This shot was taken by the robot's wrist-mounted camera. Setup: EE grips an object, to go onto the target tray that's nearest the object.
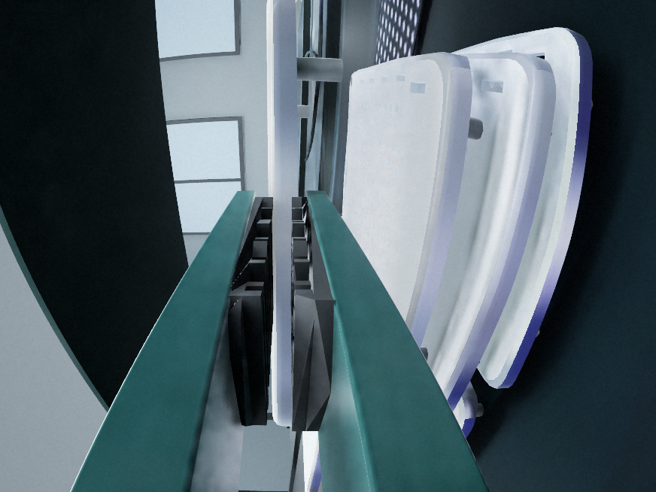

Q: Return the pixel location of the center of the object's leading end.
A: x=319, y=204

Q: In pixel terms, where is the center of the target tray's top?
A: x=368, y=204

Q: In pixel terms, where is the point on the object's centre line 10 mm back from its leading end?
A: x=292, y=203

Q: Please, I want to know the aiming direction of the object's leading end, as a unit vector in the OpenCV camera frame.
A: [1.00, -0.01, 0.00]

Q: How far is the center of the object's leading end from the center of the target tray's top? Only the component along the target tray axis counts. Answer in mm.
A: 21.3 mm

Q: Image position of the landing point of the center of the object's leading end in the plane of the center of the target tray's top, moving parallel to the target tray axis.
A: x=374, y=206

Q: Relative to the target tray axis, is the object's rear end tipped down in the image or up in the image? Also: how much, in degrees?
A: down, 0.9°

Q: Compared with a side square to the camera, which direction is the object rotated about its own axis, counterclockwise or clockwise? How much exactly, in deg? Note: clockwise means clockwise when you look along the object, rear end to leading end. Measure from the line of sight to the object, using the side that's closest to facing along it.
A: clockwise, 8.0°

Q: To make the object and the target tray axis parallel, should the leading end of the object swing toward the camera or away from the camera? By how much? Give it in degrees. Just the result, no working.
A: toward, 0.7°

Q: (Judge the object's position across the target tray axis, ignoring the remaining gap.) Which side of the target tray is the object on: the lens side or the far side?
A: the lens side

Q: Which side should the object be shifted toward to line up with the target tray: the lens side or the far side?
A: the far side

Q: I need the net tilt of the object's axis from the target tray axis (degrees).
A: 1.1°
